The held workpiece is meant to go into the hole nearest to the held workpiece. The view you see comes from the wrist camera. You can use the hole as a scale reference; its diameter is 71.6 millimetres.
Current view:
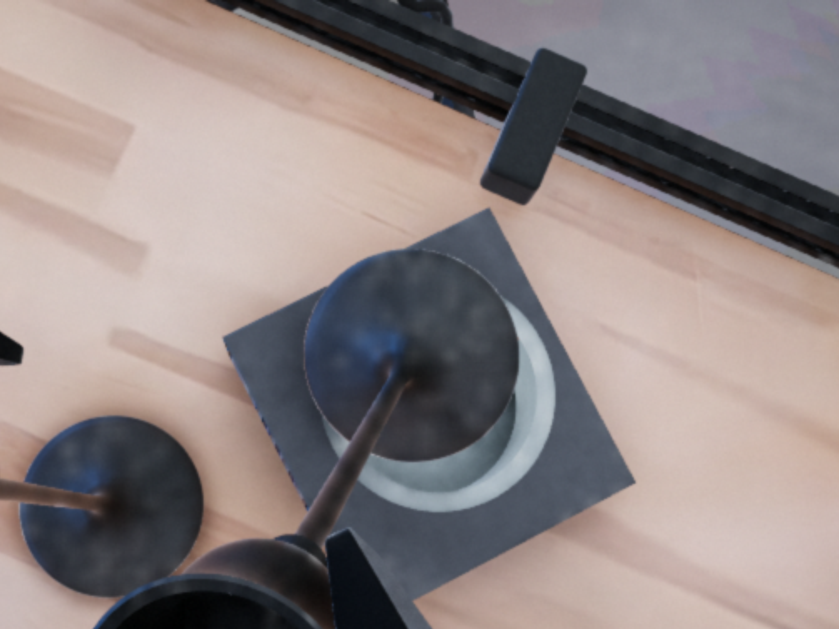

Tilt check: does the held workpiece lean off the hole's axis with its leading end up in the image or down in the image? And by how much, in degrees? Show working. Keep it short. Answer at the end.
Leading end at (411, 355)
50 mm back along its center line: (393, 387)
If it were straight, that would be at (430, 326)
The difference has a component of 59.6 px down in the image
At about 3.56 px/mm, that's 59.6 / 3.56 = 16.7 mm
Its rear end leans asin(16.7 / 50) = 20° that way, so its leading end points up in the image
So: up, 20 deg

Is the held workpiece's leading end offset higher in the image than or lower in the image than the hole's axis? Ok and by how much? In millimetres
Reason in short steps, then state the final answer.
Leading end at (411, 355), hole at (437, 392)
Gap along the axis ≈ 36.9 mm
Pushed straight in, it lands at (399, 373)
Its miss has a component of 19.0 px up in the image
Scale that way ≈ 2.77 px/mm
Offset = 19.0 / 2.77 = 6.9 mm
So: higher, 6.9 mm

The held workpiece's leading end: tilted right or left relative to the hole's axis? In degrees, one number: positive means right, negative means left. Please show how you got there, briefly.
Leading end at (411, 355)
50 mm back along its center line: (393, 387)
If it were straight, that would be at (430, 326)
The difference has a component of 36.2 px left
At about 3.59 px/mm, that's 36.2 / 3.59 = 10.1 mm
Its rear end leans asin(10.1 / 50) = 12° that way, so its leading end points right
So: 12
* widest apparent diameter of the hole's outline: 200 px
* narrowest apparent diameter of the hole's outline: 195 px
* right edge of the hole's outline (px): (536, 393)
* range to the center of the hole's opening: 38.0 cm
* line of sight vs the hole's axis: 11 deg
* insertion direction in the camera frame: [-0.07, 0.12, 0.99]
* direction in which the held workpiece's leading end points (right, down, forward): [0.14, -0.22, 0.97]
